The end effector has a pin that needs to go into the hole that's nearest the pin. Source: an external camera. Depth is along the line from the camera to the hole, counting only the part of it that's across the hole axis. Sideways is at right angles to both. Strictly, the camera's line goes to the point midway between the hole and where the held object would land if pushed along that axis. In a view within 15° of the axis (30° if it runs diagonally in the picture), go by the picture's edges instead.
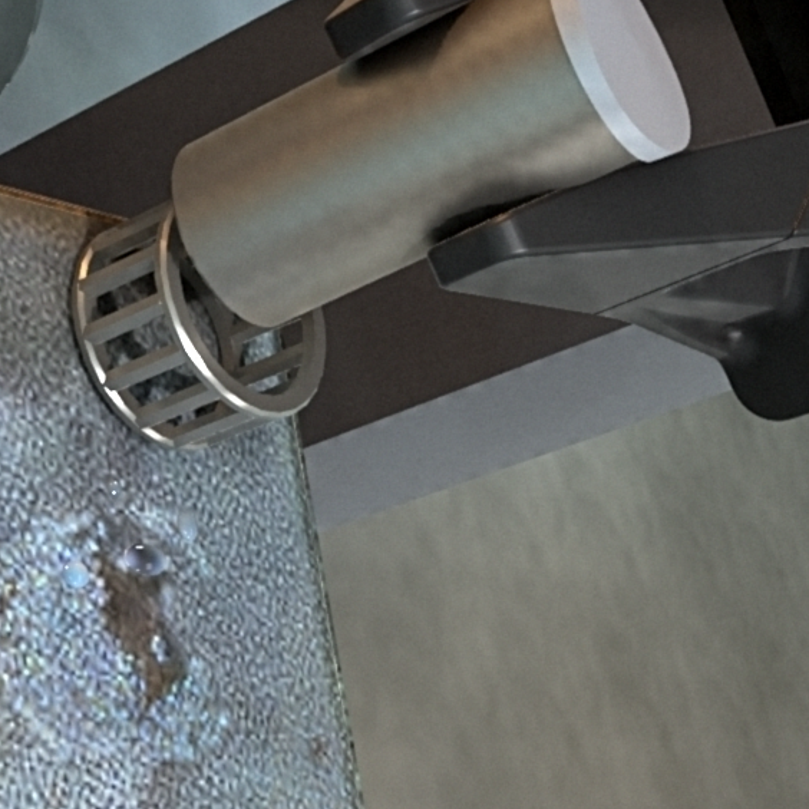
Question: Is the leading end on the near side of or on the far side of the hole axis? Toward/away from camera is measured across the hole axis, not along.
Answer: Near side
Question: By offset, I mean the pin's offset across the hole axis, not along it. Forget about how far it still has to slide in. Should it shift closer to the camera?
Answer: No
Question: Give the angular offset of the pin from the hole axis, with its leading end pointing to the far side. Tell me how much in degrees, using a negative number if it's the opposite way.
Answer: -7
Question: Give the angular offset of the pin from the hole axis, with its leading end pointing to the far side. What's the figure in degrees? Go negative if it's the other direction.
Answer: -7
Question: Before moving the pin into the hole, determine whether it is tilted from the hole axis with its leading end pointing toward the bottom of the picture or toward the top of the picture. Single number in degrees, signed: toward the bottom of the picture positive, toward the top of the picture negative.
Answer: 1
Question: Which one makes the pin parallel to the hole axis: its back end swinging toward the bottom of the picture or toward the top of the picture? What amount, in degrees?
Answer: 1° down
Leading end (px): (230, 236)
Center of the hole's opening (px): (249, 299)
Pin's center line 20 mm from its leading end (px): (396, 155)
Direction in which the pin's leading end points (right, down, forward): [-0.84, 0.33, 0.42]
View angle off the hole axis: 54°
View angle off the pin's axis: 62°
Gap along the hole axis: 2.0 mm
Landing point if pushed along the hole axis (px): (215, 243)
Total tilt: 8°
